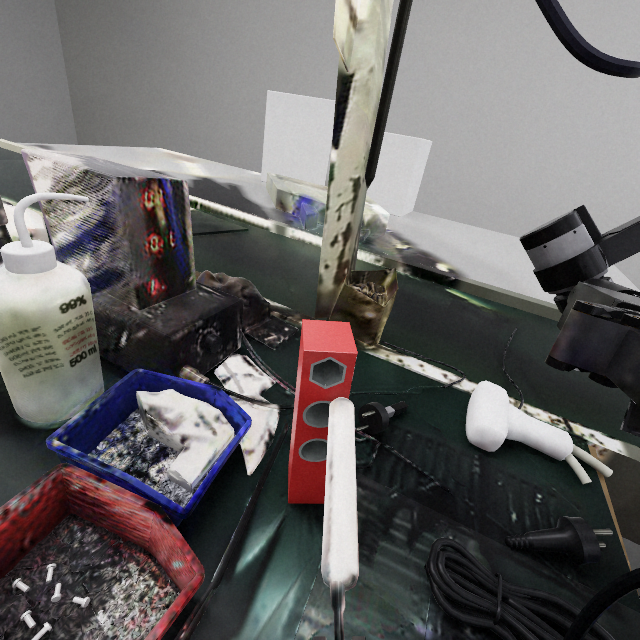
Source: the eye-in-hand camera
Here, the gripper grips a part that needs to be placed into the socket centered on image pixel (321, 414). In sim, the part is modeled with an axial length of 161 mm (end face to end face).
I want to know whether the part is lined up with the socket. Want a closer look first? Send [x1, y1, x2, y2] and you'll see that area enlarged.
[280, 350, 430, 500]
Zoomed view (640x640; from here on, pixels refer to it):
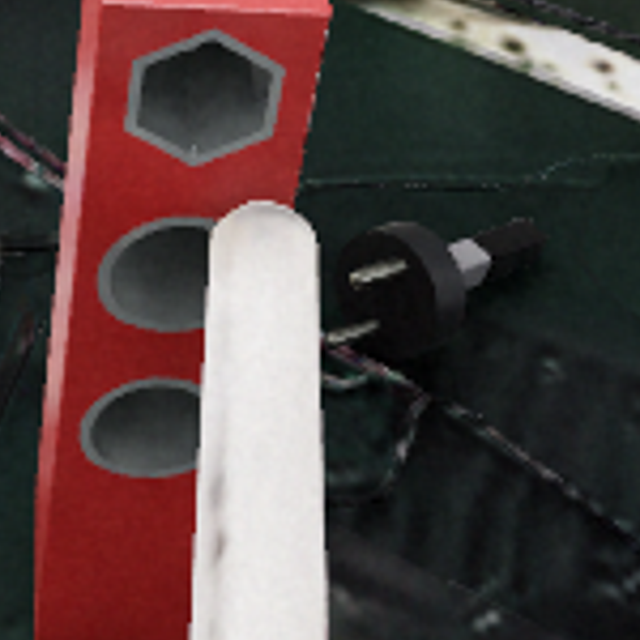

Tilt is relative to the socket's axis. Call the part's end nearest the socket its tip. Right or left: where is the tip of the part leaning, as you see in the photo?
right

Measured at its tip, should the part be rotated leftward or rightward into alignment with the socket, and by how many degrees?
Leftward, 7°

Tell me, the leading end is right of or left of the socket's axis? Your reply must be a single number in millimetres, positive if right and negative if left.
14.8

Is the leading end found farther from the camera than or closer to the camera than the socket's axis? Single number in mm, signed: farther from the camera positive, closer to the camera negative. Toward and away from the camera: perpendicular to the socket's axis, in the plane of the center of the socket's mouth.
-8.4
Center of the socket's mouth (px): (177, 277)
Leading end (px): (262, 230)
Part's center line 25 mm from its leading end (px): (262, 354)
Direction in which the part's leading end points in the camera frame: [0.05, -0.52, 0.85]

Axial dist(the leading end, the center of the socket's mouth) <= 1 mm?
Yes
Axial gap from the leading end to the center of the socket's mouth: 0.6 mm
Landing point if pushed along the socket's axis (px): (262, 228)
